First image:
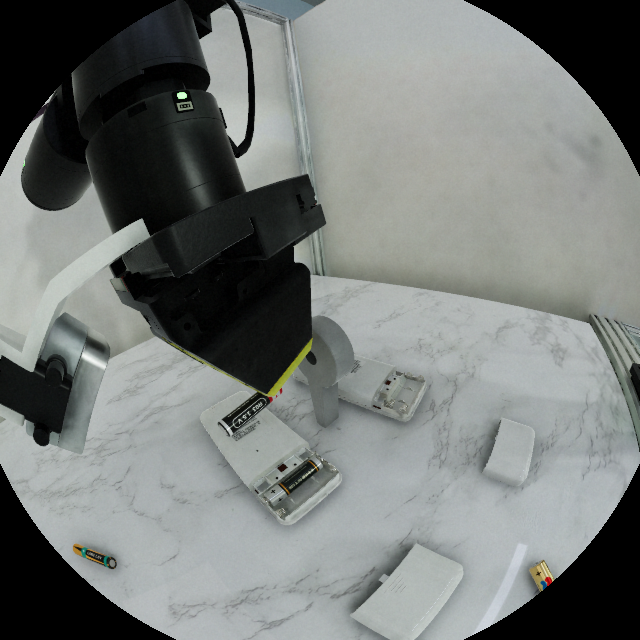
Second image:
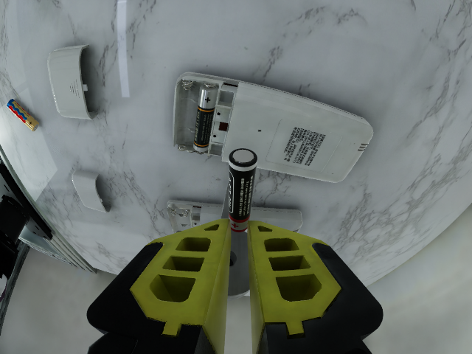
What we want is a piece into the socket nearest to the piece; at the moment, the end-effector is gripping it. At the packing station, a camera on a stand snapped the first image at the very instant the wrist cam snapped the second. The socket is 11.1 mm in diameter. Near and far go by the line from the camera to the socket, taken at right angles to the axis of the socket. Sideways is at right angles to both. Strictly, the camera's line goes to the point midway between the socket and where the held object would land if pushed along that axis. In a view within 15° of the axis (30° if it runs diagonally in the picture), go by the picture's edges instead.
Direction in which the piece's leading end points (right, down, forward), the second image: [-0.03, 0.72, 0.70]

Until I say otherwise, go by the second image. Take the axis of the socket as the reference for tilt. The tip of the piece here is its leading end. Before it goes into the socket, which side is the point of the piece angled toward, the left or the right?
It's angled toward the right.

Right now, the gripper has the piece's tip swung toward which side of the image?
Right
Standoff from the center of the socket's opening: 28 mm
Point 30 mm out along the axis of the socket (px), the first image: (274, 379)
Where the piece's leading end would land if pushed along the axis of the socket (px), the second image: (228, 249)
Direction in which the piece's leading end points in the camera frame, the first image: [0.58, -0.40, 0.71]
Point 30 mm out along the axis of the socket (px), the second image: (238, 234)
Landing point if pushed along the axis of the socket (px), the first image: (311, 364)
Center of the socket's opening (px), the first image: (310, 357)
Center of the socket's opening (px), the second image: (227, 258)
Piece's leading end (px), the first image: (278, 385)
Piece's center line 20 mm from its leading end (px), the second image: (240, 200)
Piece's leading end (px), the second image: (238, 225)
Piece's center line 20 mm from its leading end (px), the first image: (254, 404)

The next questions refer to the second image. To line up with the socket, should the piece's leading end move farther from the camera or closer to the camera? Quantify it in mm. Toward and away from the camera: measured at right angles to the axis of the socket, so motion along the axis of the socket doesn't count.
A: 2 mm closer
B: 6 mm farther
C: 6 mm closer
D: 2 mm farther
C

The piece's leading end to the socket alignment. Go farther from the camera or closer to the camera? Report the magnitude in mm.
6 mm closer

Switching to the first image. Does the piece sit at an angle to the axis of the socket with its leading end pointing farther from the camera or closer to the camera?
Farther

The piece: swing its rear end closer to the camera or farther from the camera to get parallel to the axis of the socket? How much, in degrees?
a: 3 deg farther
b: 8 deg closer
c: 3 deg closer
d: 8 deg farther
d
